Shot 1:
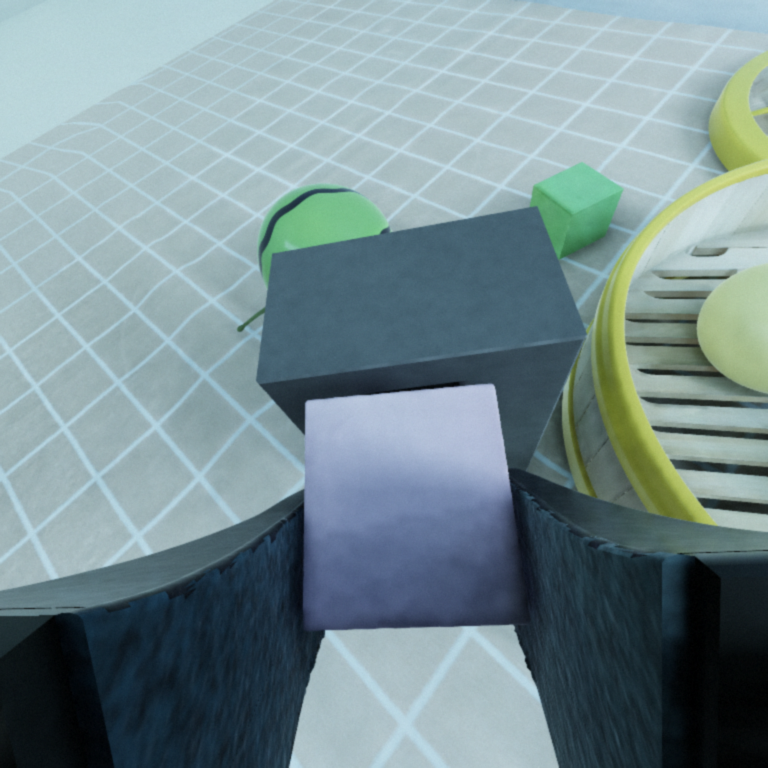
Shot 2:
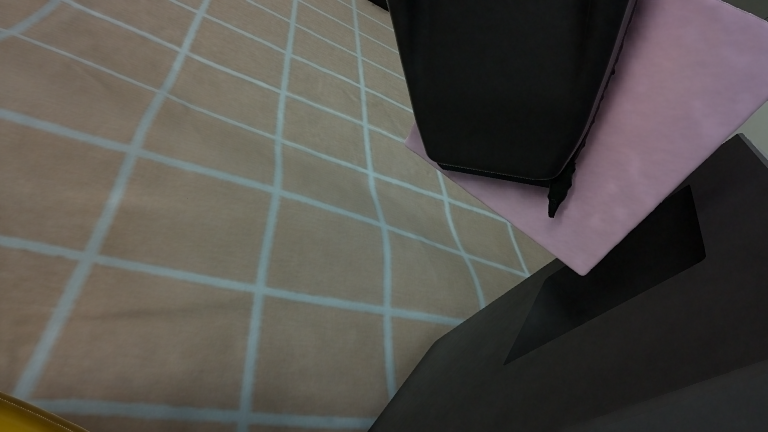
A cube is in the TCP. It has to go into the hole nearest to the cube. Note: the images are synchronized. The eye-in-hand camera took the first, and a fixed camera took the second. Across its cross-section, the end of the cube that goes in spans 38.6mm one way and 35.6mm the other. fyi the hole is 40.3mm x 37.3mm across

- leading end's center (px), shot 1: (405, 414)
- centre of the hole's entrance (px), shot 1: (405, 422)
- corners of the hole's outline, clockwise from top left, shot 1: (324, 399), (470, 379), (468, 440), (359, 452)
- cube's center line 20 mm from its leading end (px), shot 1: (411, 504)
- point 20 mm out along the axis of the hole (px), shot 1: (411, 489)
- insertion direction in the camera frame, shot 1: [-0.05, -0.86, 0.51]
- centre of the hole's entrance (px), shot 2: (598, 272)
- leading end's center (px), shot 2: (681, 158)
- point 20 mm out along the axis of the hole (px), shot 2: (527, 202)
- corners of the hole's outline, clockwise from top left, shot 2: (544, 279), (689, 183), (707, 258), (502, 366)
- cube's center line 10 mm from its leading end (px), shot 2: (626, 124)
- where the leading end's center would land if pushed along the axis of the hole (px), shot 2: (727, 199)
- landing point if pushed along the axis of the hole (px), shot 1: (402, 379)
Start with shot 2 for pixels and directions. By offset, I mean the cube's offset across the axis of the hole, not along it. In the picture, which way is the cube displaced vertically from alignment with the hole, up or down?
Up
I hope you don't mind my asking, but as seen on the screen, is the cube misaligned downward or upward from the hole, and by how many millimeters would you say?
Upward, 23.5 mm
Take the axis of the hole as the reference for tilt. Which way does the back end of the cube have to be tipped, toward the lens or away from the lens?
Toward the lens
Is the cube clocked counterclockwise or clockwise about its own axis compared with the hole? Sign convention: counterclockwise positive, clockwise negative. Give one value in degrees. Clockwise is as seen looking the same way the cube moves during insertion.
-1.9
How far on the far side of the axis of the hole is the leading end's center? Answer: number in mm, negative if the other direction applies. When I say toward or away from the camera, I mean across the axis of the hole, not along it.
-8.6
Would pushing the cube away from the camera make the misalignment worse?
No
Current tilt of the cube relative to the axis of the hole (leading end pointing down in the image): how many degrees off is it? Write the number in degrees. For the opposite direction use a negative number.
-9.3
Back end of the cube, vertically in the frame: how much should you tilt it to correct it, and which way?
9.3°, up
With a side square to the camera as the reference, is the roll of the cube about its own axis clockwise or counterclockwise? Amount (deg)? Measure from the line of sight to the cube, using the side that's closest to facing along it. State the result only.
10.4° clockwise
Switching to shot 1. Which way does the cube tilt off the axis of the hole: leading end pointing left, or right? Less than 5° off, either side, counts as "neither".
neither
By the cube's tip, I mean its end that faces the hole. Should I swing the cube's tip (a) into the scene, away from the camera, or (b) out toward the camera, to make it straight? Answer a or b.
a
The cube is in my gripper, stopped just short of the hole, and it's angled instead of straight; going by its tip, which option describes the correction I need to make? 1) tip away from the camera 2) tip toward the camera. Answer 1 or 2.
1
